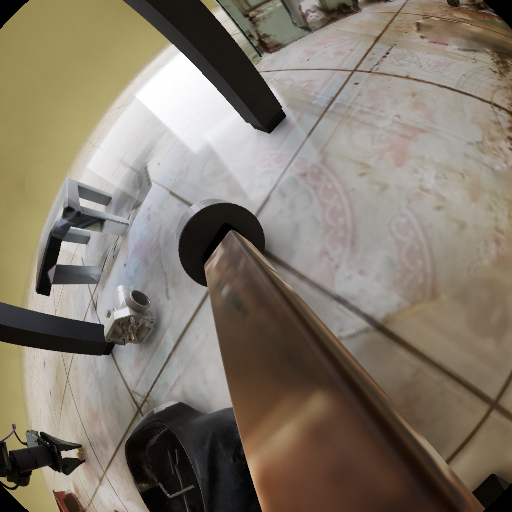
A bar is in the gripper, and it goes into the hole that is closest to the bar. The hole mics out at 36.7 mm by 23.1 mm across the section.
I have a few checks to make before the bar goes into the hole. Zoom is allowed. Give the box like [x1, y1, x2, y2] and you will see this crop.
[150, 180, 350, 380]
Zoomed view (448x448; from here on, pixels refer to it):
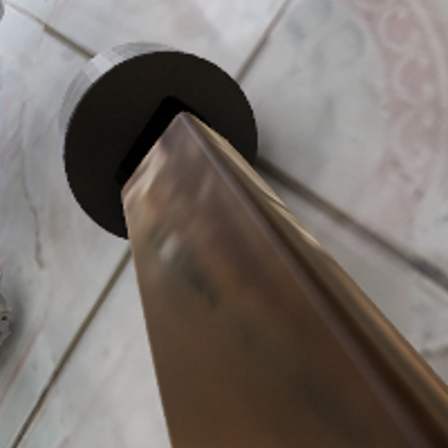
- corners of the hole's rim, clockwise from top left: [167, 92], [218, 126], [163, 209], [110, 180]
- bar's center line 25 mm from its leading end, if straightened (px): [197, 196]
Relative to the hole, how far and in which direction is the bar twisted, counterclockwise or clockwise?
It's twisted 2° clockwise.
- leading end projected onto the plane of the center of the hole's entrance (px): [166, 158]
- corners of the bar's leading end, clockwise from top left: [182, 107], [233, 145], [170, 228], [117, 194]
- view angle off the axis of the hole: 21°
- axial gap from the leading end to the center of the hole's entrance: 14 mm
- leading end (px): [175, 170]
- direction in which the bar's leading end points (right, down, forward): [-0.25, -0.31, 0.92]
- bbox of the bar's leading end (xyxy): [117, 107, 233, 228]
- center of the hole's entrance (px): [165, 152]
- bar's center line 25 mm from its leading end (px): [188, 197]
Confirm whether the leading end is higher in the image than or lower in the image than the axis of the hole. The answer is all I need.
lower
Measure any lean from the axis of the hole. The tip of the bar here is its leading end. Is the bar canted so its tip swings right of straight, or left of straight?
Right
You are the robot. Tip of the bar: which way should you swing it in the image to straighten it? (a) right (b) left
b
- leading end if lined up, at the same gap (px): [174, 163]
